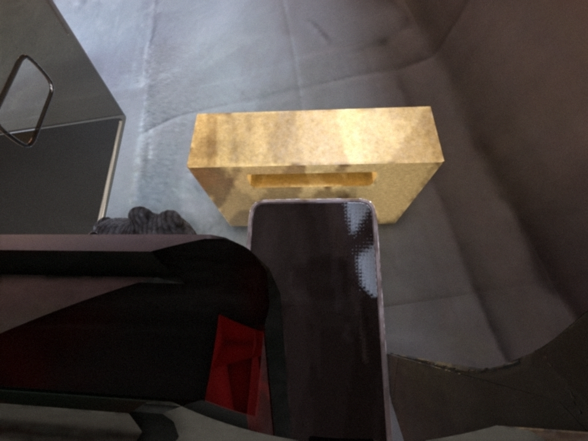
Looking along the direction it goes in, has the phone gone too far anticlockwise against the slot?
Yes
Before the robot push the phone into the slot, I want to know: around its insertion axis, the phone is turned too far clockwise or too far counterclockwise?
Too far counterclockwise
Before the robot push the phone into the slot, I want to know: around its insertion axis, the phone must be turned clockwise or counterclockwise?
Clockwise
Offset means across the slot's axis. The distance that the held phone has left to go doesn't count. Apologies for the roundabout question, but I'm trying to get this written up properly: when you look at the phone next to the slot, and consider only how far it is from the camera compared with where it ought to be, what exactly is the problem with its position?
It's too far from the camera
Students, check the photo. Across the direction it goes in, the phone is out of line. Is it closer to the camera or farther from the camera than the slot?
Farther
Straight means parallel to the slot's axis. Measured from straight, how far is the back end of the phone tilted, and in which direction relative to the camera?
5°, away from the camera
